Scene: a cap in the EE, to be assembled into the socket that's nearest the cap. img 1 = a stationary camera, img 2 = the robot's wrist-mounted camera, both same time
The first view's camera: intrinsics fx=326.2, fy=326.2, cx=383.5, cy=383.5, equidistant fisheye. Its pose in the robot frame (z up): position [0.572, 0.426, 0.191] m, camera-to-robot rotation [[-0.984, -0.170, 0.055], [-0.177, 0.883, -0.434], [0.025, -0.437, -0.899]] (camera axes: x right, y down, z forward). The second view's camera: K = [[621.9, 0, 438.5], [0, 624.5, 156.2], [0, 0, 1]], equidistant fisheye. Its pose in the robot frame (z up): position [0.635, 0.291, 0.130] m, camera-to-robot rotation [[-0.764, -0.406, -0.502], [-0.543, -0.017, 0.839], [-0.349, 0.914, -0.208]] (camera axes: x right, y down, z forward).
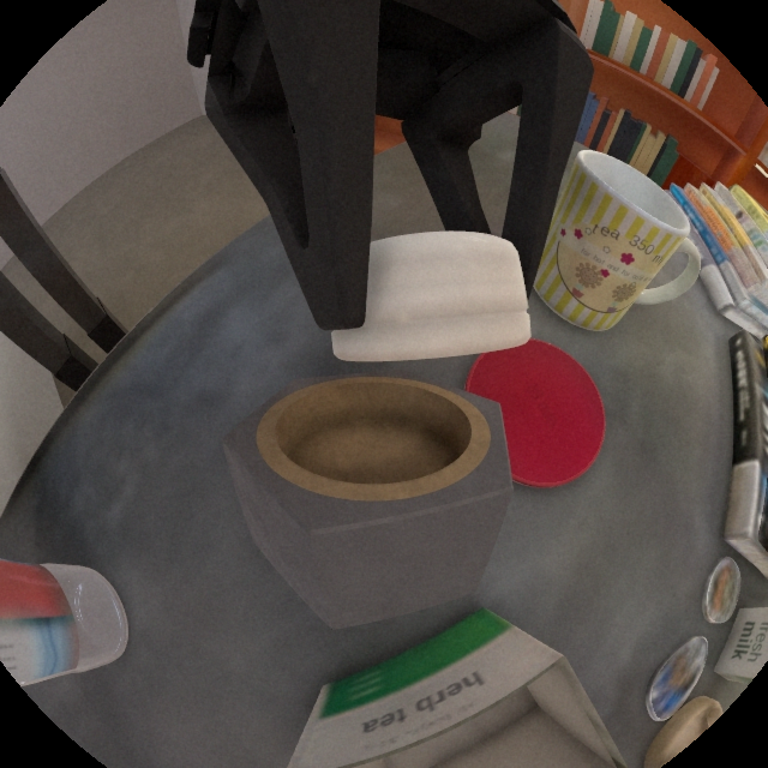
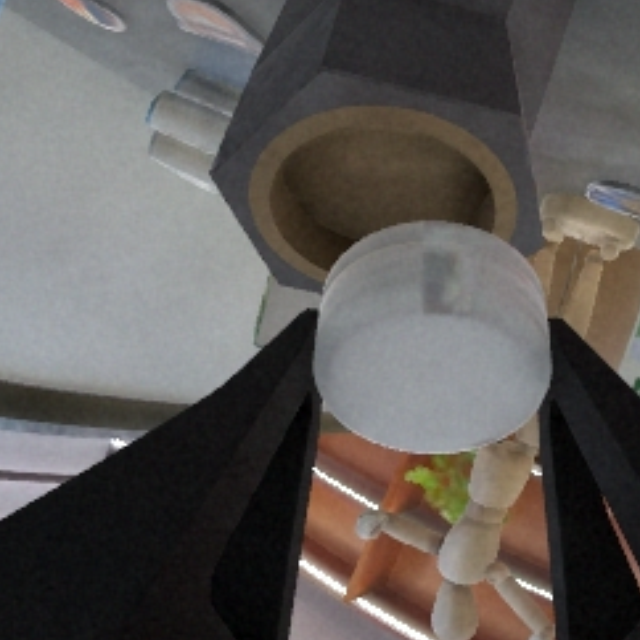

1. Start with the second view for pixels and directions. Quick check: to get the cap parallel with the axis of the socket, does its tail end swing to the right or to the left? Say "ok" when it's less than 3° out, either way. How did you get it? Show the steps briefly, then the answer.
Leading end at (433, 310)
20 mm back along its center line: (431, 389)
If it were straight, that would be at (431, 404)
The difference has a component of 1.6 px to the left
At about 5.99 px/mm, that's 1.6 / 5.99 = 0.3 mm
Its tail end leans asin(0.3 / 20) = 1° that way, so its leading end points to the right
Final answer: ok
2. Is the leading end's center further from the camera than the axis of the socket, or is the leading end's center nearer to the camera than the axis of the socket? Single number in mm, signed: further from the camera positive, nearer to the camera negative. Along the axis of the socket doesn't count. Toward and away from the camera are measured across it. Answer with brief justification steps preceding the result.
The second view: leading end at (433, 310), socket at (381, 215)
The first view: leading end at (432, 346), socket at (373, 420)
Let g be the gap along the axis, d the offset away from the second view's camera, and s the offset to the right in the second view
s ≈ 11.0 mm
In the second view it looks 16.8 mm out along the axis: 0.72 g + 0.69 d - 0.04 s = 16.8
In the first view it looks 15.5 mm out along the axis: 0.87 g - 0.44 d + 0.23 s = 15.5
Solving: g = 18.0 mm, d = 6.2 mm
Final answer: 6.2
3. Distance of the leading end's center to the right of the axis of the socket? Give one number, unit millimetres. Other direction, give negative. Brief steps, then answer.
Leading end at (433, 310), socket at (381, 215)
Gap along the axis ≈ 18.0 mm
Pushed straight in, it lands at (434, 239)
Its miss has a component of 54.0 px to the right
Scale that way ≈ 4.9 px/mm
Offset = 54.0 / 4.9 = 11.0 mm
Final answer: 11.0
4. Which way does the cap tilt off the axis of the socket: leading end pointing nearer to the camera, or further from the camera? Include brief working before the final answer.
If it were straight, the cap would be seen about 55° from end-on
It's seen about 41° from end-on
Its tail end leans 55 - 41 = 14° nearer to the camera, so its leading end points further from the camera
Final answer: further
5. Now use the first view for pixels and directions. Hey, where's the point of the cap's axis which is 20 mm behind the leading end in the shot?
(422, 254)
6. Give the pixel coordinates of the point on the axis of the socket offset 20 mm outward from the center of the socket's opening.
(373, 336)
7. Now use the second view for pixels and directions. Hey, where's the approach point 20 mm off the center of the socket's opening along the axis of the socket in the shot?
(373, 296)
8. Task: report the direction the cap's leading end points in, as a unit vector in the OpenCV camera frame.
[0.00, -0.45, 0.89]
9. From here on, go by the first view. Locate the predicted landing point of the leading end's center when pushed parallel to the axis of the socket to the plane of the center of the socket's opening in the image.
(427, 420)
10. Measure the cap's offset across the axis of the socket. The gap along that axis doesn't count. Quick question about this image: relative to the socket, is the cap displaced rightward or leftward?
It's displaced rightward.
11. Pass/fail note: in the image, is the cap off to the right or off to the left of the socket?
Off to the right
